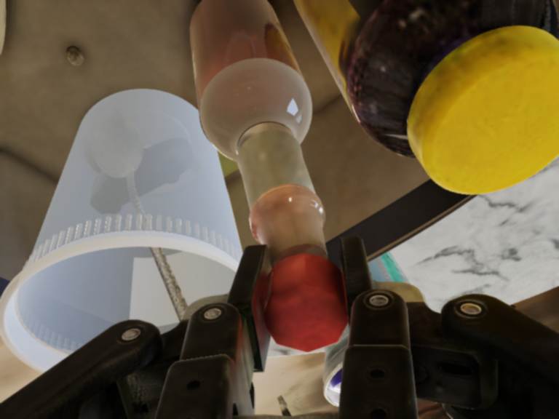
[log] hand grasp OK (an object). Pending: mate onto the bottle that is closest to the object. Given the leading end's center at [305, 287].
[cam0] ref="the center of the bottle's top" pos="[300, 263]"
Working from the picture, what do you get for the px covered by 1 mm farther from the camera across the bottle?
2.0
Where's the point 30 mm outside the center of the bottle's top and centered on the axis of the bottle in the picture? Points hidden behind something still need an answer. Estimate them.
[323, 346]
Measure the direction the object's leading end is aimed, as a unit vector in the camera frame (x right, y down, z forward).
[0.04, -0.50, 0.86]
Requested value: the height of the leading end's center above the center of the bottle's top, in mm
9.6
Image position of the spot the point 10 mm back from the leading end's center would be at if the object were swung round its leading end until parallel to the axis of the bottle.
[313, 314]
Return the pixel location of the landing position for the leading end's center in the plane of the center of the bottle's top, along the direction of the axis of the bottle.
[298, 262]
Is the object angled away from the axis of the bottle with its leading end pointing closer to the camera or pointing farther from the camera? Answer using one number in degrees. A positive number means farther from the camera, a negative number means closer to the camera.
+16
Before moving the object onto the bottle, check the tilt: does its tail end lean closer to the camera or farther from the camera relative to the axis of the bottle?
Closer
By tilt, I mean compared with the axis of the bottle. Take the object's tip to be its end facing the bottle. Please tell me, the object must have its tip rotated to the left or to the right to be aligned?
To the left.
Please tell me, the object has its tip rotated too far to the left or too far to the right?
Too far to the right.
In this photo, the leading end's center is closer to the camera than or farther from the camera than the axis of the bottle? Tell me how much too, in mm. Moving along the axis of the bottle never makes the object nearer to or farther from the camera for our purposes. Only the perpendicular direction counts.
0.4 mm closer
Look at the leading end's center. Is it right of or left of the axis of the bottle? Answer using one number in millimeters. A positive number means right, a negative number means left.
-0.4
